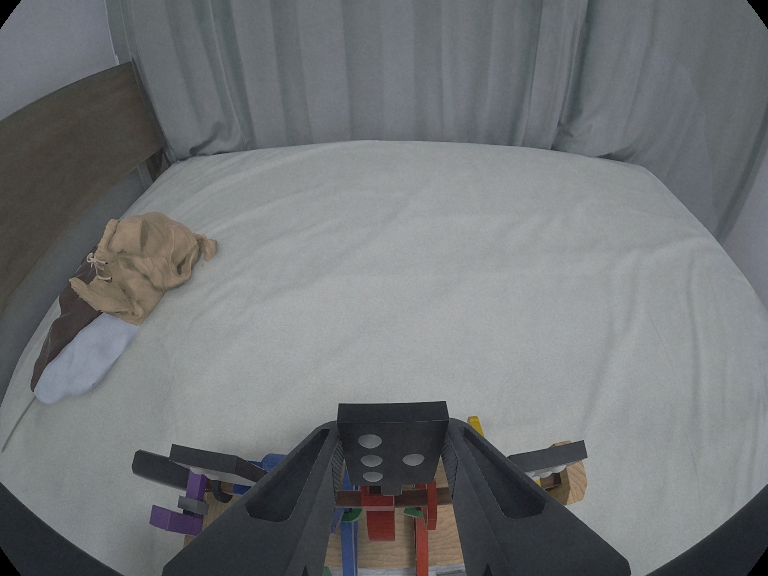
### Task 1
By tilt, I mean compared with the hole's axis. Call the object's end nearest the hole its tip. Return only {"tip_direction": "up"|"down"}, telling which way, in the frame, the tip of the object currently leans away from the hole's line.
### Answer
{"tip_direction": "down"}
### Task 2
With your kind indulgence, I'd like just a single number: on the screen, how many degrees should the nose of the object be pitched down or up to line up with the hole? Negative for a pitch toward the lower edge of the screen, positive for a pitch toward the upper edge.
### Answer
+14.2°
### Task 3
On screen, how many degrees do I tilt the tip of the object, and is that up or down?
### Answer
14.2°, up
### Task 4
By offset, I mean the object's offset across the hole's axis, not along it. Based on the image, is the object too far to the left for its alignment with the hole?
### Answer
No
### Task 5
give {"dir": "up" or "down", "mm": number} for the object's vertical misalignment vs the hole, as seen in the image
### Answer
{"dir": "down", "mm": 4.0}
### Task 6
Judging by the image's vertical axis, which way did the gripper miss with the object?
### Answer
Down
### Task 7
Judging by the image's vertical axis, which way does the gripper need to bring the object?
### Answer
Up
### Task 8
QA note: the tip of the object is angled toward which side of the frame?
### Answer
Left
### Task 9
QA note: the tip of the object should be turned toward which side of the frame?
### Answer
Right
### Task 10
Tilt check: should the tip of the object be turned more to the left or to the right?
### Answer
right
